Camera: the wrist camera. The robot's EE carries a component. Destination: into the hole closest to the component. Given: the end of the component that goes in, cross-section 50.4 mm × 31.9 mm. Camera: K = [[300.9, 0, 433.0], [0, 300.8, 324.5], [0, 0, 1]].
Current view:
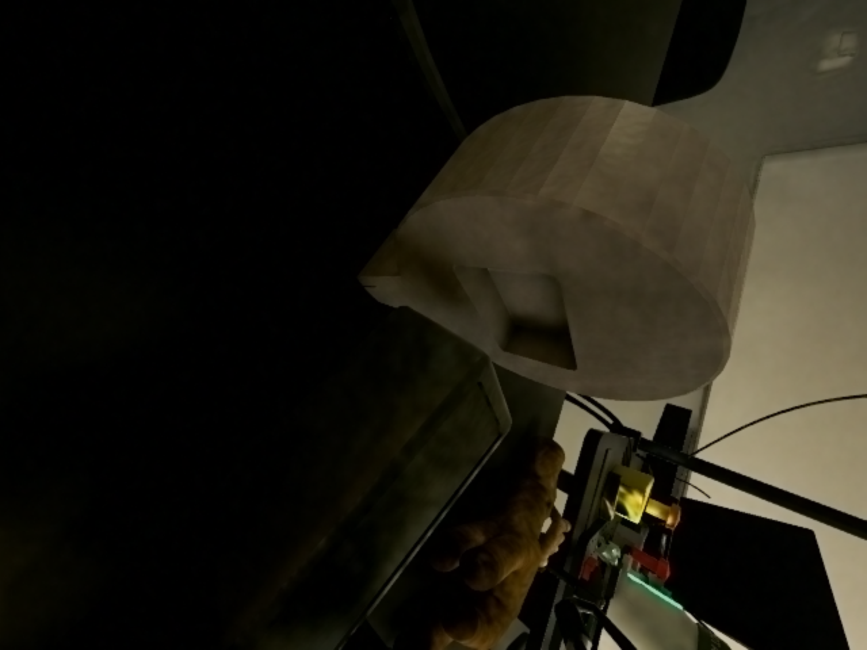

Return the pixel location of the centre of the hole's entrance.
(520, 323)

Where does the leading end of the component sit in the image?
(466, 367)

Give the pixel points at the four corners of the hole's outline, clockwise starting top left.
(449, 264), (557, 274), (582, 373), (500, 350)

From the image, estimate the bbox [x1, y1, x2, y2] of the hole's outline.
[449, 264, 582, 373]

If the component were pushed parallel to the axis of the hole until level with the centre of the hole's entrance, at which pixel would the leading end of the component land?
(496, 312)

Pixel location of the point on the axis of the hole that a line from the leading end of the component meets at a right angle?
(491, 380)

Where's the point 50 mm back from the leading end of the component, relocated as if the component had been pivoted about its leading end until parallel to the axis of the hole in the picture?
(375, 533)

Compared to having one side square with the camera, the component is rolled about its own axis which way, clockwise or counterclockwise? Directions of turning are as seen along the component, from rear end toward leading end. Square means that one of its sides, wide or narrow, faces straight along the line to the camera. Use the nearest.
counterclockwise

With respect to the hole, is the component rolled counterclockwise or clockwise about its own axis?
clockwise

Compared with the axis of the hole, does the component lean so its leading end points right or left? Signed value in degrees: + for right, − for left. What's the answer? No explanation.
11

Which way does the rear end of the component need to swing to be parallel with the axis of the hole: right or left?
right

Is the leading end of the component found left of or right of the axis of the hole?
left

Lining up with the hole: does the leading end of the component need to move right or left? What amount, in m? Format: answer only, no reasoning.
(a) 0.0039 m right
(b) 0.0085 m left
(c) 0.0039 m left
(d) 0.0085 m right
d

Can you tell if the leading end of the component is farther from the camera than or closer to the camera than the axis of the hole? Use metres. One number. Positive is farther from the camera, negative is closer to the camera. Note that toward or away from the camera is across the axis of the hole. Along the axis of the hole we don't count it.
0.0008

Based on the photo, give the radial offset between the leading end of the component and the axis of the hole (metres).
0.0085 m
